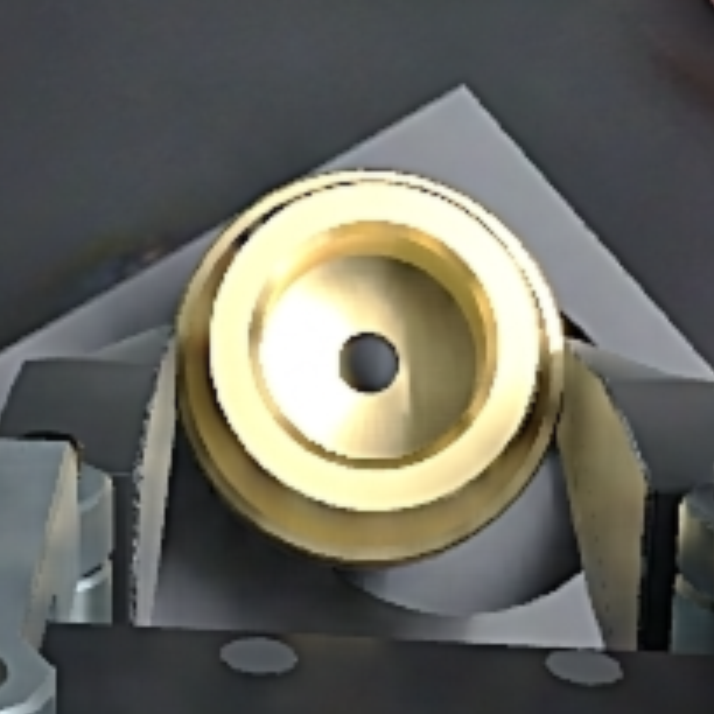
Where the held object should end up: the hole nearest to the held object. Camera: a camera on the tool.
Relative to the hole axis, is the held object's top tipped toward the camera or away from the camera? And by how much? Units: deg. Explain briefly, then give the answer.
If it were straight, the held object would be seen about 26° from end-on
It's seen about 8° from end-on
Its top leans 26 - 8 = 18° toward the camera, so its lower end points away from the camera
Answer: Toward, 18 deg
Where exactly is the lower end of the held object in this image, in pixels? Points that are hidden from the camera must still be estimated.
x=363, y=380
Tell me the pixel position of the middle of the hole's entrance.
x=450, y=434
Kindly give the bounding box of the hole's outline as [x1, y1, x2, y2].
[264, 271, 636, 614]
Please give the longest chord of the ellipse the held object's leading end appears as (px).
375 px
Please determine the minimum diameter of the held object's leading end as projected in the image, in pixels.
368 px
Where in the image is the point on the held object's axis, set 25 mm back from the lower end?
x=372, y=346
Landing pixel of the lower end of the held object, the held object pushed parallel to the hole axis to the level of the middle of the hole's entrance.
x=357, y=416
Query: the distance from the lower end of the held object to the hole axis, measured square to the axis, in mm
10.5 mm
